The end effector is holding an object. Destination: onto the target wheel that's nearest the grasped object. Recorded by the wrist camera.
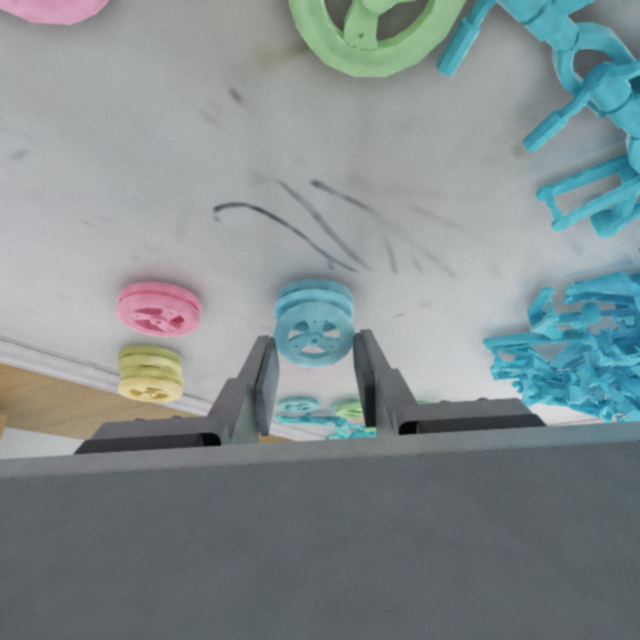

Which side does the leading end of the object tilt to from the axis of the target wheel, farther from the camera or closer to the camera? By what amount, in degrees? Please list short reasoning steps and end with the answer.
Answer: If it were straight, the object would be seen about 64° from end-on
It's seen about 40° from end-on
Its rear end leans 64 - 40 = 24° closer to the camera, so its leading end points farther from the camera
Answer: Farther, 24°
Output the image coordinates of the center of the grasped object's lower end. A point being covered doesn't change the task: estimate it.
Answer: (314, 332)
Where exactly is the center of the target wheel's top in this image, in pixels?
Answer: (313, 318)
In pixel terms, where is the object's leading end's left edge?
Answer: (274, 333)
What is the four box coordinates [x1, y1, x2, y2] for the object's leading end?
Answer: [274, 300, 353, 360]
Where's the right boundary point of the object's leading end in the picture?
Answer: (353, 331)
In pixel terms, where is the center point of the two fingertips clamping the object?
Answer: (315, 351)
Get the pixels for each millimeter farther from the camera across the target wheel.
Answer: 1.2
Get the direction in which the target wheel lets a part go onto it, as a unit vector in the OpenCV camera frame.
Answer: [-0.02, -0.89, 0.46]
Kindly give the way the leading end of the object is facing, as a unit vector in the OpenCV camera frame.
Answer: [-0.03, -0.62, 0.79]
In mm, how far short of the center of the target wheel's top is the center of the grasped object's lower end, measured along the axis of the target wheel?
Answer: 5.7 mm
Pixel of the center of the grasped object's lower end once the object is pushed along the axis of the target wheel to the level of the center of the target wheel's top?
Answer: (314, 319)
